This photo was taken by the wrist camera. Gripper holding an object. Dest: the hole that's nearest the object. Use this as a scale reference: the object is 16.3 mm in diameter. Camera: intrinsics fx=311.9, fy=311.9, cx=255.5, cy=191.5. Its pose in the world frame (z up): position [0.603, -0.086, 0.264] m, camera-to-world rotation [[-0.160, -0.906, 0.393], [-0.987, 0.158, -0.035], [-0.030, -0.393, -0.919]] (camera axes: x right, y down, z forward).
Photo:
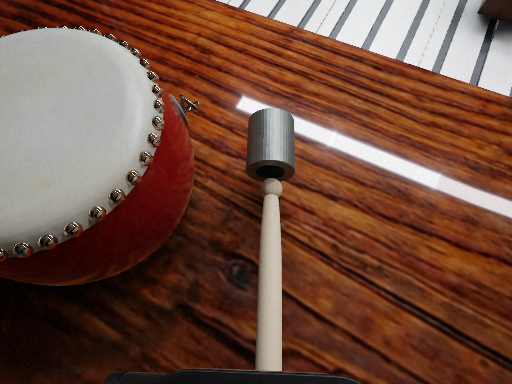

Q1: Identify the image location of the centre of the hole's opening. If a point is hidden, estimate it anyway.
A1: [270, 172]
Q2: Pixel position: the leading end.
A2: [271, 179]
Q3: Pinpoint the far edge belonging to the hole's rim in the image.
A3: [270, 178]
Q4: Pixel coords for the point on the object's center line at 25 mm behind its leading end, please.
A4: [271, 210]
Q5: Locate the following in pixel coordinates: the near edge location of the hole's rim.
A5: [270, 165]
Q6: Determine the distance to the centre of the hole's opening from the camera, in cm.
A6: 22.6 cm
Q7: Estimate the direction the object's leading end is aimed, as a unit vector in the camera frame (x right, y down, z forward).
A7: [0.04, -0.88, 0.47]
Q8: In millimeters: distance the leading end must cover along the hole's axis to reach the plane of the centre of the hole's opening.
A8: 2.5 mm
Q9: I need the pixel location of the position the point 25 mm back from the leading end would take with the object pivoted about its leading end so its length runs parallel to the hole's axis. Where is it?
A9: [270, 211]
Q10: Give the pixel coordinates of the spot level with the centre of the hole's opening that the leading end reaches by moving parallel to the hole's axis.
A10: [271, 176]
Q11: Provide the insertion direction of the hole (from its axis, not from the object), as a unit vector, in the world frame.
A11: [0.98, -0.19, 0.00]
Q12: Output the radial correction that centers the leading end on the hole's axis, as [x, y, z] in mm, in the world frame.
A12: [0.2, 1.0, 6.9]
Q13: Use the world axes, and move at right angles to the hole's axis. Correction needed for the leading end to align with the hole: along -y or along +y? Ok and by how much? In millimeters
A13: +y, 1.0 mm
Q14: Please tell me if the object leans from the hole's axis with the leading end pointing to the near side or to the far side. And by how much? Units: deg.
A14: far side, 5 deg
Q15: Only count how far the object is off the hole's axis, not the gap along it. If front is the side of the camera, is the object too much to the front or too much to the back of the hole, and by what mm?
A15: Too much to the back, 6.9 mm.
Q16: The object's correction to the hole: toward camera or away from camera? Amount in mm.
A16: Toward camera, 6.9 mm.
